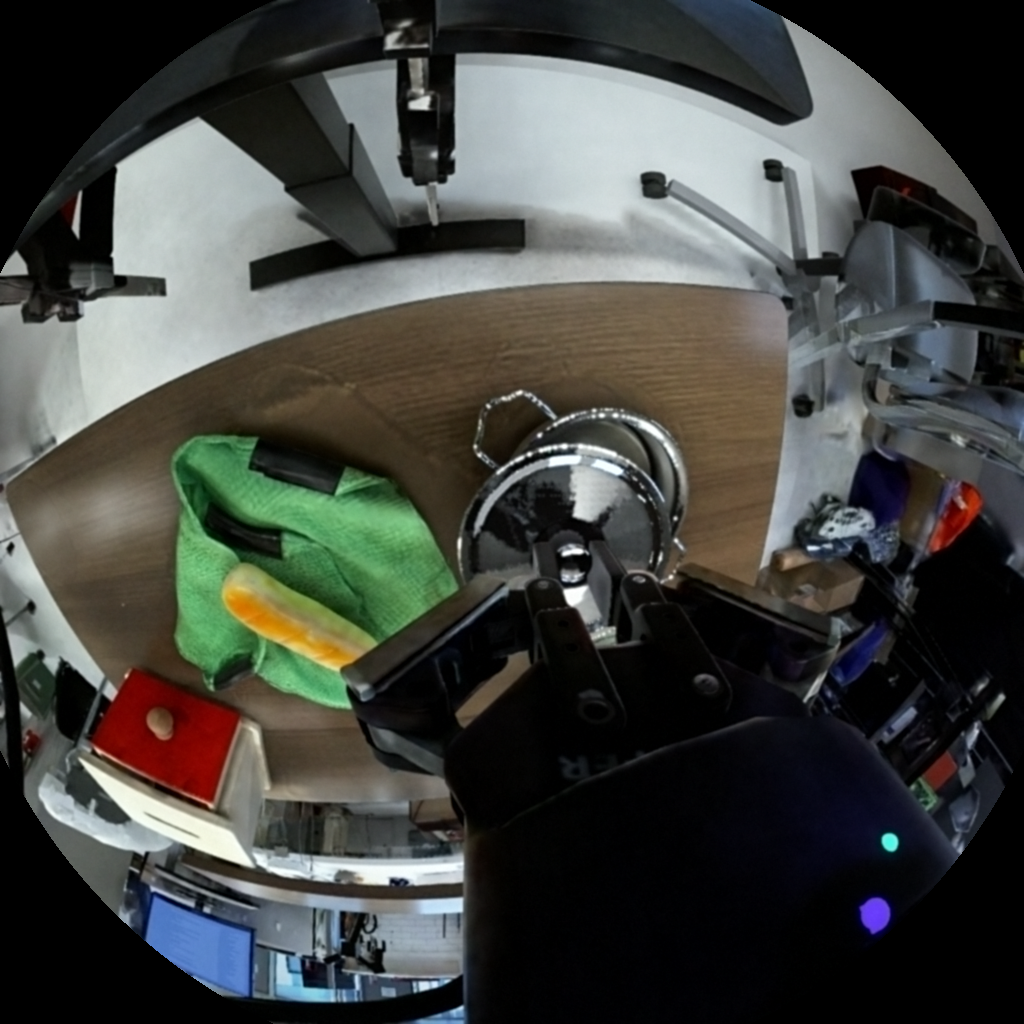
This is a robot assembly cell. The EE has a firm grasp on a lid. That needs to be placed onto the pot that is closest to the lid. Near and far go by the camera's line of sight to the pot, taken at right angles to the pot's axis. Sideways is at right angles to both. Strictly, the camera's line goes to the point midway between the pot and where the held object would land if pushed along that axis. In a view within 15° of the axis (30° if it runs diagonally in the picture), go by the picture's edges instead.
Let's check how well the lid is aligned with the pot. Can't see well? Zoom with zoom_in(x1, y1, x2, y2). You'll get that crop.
zoom_in(320, 370, 740, 790)
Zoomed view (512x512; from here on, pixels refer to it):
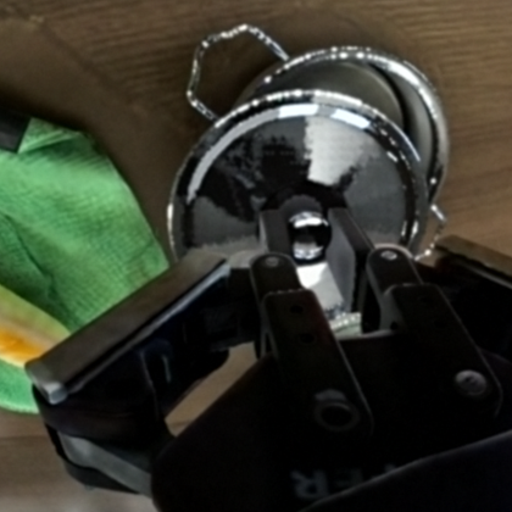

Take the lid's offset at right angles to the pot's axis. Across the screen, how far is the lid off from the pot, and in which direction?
22.9 mm to the left

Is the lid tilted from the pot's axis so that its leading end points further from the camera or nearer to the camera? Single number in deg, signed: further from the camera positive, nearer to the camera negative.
11

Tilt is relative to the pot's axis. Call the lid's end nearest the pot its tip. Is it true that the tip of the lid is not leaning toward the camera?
Yes

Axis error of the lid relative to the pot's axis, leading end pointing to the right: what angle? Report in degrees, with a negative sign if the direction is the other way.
2
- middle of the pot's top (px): (342, 174)
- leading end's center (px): (302, 222)
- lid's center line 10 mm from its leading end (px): (307, 234)
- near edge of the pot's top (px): (275, 71)
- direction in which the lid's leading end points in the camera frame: [-0.02, -0.30, 0.95]
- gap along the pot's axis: 12.6 mm
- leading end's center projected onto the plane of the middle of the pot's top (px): (293, 206)
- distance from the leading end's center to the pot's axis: 22.9 mm
